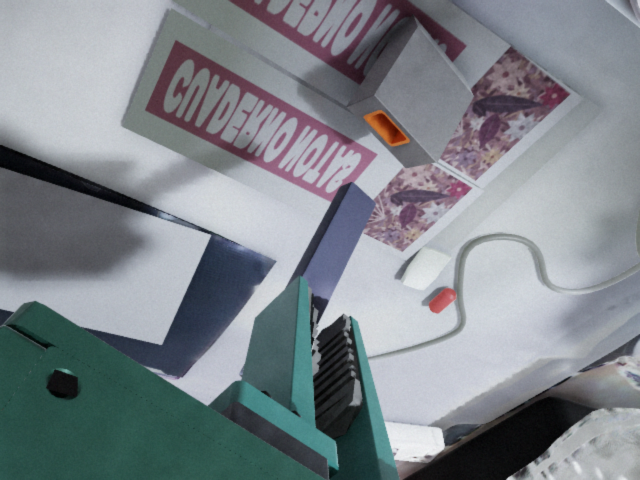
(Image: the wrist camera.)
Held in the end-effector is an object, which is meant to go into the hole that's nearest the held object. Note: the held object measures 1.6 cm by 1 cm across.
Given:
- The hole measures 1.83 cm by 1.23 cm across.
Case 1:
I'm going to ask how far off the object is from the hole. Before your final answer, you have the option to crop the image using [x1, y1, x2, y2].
[250, 60, 480, 290]
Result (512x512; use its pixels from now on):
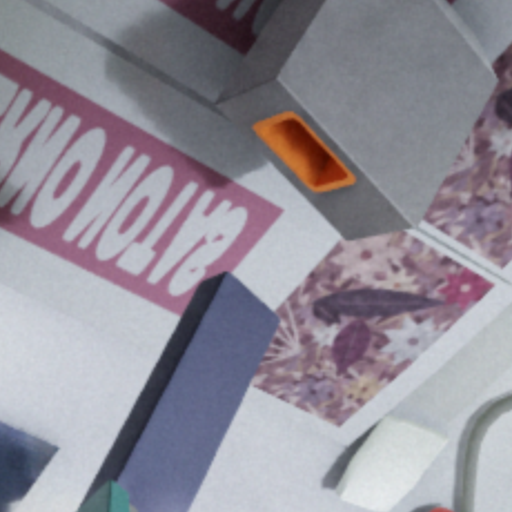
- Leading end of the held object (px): [241, 299]
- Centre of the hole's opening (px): [304, 153]
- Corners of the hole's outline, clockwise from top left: [257, 130], [294, 116], [351, 177], [313, 187]
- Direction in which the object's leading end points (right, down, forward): [0.42, -0.79, 0.44]

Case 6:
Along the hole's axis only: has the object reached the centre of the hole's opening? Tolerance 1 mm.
No
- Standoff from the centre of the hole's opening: 37.2 mm
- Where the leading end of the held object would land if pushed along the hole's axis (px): [325, 159]
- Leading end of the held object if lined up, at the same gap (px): [219, 291]

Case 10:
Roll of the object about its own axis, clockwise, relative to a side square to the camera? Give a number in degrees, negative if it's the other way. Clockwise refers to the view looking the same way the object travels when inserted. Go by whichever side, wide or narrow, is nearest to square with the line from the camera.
26.5

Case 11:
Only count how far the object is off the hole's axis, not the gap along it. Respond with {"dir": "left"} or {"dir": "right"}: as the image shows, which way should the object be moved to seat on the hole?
{"dir": "left"}

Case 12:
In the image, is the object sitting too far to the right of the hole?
Yes

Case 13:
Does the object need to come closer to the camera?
No.

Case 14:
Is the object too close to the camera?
Yes.

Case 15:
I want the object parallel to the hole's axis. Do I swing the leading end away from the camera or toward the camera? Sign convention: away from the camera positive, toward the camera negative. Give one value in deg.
-8.3

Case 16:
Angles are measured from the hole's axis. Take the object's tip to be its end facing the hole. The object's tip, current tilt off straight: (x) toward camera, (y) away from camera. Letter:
y
